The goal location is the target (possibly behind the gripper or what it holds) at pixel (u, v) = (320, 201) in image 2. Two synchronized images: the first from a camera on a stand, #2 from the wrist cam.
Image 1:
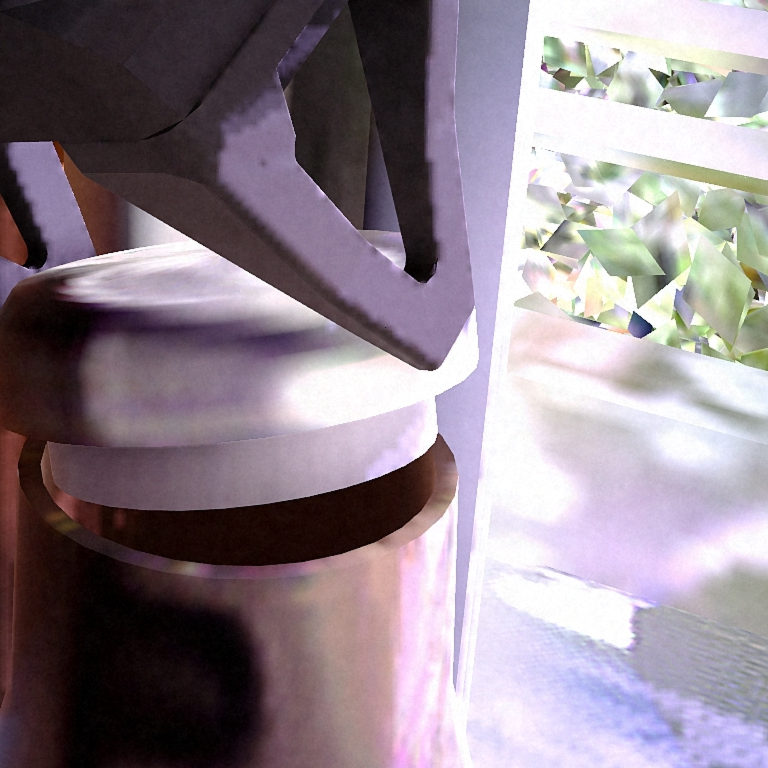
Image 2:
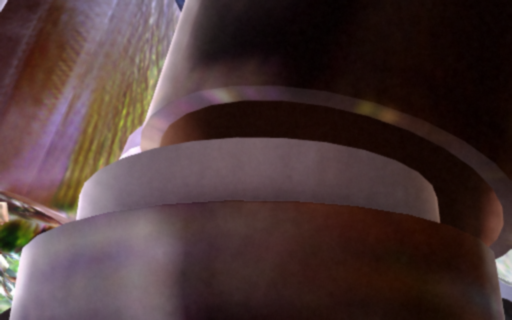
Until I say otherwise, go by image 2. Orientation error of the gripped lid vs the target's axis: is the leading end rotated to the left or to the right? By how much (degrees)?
Left, 15°
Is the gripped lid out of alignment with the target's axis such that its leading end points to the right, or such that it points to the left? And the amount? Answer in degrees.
Left, 15°
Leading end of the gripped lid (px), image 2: (257, 214)
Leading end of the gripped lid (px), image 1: (246, 447)
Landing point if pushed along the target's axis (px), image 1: (244, 501)
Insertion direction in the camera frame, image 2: [0.26, -0.85, 0.45]
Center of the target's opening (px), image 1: (241, 459)
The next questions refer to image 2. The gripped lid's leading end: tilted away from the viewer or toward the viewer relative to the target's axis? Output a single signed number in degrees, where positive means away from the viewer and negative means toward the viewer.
-3
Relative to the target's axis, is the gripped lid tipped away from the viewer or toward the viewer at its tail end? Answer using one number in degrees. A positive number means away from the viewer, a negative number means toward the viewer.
+3
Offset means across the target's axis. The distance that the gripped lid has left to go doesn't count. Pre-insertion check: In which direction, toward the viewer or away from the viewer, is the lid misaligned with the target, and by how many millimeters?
Toward the viewer, 9.7 mm
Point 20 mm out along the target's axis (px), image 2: (299, 291)
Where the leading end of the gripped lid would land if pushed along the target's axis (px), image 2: (271, 167)
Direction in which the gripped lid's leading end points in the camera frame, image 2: [0.01, -0.91, 0.41]
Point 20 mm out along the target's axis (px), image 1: (244, 361)
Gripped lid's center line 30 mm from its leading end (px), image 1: (226, 276)
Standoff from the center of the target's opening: 10.6 mm
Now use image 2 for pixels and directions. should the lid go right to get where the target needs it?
yes
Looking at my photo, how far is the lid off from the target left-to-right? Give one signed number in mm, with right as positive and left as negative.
-11.5 mm
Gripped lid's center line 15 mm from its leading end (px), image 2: (257, 293)
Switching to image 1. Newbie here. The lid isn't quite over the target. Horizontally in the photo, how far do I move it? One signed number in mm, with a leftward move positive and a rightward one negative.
+0.8 mm
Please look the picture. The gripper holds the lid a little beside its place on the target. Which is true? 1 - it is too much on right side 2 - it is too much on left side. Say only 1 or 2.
1
